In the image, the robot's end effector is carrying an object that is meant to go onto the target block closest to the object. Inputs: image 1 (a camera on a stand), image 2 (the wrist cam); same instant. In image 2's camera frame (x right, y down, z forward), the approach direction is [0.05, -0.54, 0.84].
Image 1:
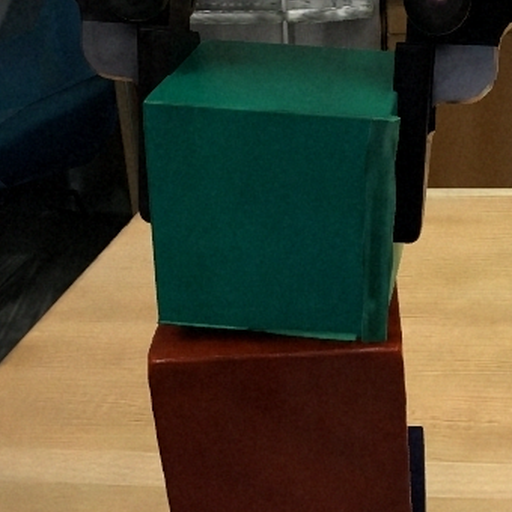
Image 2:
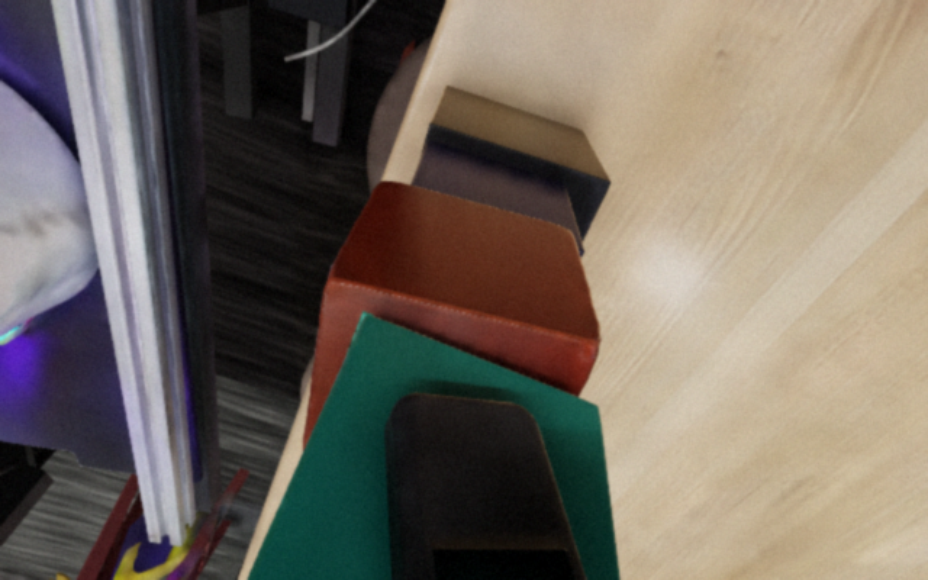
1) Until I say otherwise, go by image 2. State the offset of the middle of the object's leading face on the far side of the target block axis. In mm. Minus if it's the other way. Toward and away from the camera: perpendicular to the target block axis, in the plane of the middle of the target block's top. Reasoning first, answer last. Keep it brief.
Image 2: leading end at (437, 431), target block at (436, 411)
Image 1: leading end at (290, 284), target block at (280, 299)
Let g be the gap along the axis, d the offset away from image 2's camera, and s the offset to the right in image 2
s ≈ 0.7 mm
In image 2 it looks 3.8 mm out along the axis: 0.72 g + 0.69 d = 3.8
In image 1 it looks 2.5 mm across the axis (right is positive): 1.0 d - 0.04 s = 2.5
Solving: g = 2.9 mm, d = 2.5 mm
Answer: 2.5
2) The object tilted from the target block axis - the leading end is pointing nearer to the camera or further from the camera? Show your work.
If it were straight, the object would be seen about 48° from end-on
It's seen about 52° from end-on
Its back end leans 52 - 48 = 4° further from the camera, so its leading end points nearer to the camera
Answer: Nearer
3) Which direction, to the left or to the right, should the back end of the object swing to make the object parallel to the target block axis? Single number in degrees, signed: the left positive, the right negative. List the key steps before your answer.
Leading end at (437, 431)
10 mm back along its center line: (428, 476)
If it were straight, that would be at (432, 474)
The difference has a component of 3.8 px to the left
At about 5.58 px/mm, that's 3.8 / 5.58 = 0.7 mm
Its back end leans asin(0.7 / 10) = 4° that way, so its leading end points to the right
Answer: -4
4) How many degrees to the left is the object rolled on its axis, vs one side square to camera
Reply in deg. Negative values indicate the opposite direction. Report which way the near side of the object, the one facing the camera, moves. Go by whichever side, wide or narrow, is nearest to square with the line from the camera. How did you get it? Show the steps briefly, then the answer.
Across its leading end, its midline runs from (327, 391) to (542, 470)
Square to the camera, that would run from (324, 407) to (551, 455)
So it's rolled about 13° to the right
Answer: -13
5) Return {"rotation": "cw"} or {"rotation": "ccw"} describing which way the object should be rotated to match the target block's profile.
{"rotation": "ccw"}
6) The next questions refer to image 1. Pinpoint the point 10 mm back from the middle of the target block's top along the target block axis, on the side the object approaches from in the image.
(276, 255)
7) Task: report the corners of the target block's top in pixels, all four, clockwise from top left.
(177, 259), (395, 248), (403, 346), (141, 360)
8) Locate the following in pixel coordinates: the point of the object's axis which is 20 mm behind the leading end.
(289, 195)
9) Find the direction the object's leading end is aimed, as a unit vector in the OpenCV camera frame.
[-0.03, 0.87, 0.50]
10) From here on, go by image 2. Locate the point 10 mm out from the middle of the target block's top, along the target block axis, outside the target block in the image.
(431, 452)
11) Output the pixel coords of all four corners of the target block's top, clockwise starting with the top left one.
(322, 275), (609, 345), (520, 511), (298, 464)
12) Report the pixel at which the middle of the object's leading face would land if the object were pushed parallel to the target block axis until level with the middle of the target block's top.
(438, 421)
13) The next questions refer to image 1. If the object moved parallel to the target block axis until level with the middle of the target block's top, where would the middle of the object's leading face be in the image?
(291, 296)
